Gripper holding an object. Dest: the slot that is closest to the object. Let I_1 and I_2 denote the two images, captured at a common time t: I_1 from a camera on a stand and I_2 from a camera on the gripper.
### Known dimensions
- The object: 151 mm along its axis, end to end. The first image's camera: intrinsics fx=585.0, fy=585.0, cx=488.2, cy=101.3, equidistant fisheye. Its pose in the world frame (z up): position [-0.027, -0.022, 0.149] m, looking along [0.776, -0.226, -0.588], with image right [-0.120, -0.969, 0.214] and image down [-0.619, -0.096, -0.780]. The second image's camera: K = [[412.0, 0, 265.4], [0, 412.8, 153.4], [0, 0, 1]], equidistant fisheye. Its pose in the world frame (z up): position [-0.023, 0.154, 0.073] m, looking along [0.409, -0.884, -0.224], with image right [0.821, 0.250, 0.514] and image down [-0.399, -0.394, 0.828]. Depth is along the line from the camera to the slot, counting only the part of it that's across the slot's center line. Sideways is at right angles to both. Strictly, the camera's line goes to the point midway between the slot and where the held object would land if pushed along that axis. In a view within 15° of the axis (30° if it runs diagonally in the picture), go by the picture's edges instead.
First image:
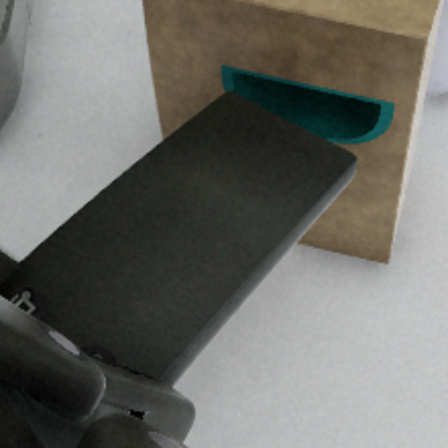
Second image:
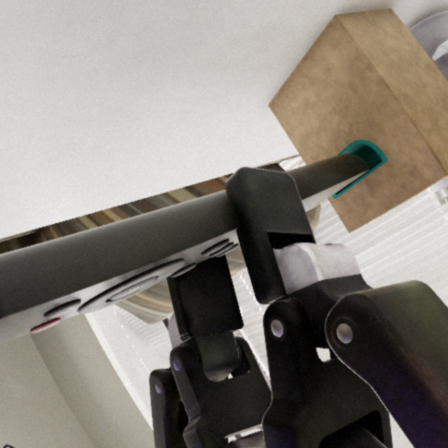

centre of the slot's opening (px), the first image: (303, 110)
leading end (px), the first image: (290, 142)
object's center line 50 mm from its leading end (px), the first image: (139, 289)
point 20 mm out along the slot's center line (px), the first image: (277, 164)
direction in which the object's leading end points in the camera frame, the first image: [0.37, -0.51, 0.78]
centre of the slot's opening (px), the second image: (349, 166)
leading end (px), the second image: (332, 177)
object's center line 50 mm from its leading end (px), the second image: (266, 203)
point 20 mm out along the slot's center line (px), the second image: (321, 182)
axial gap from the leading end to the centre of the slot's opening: 12.6 mm
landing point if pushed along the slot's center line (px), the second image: (349, 168)
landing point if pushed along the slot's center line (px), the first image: (306, 109)

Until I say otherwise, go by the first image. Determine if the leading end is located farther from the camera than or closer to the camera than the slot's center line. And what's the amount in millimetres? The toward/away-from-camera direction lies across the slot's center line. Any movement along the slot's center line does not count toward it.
closer, 0.7 mm

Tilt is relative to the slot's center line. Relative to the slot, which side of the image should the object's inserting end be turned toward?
Left

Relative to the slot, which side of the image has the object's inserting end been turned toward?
Right
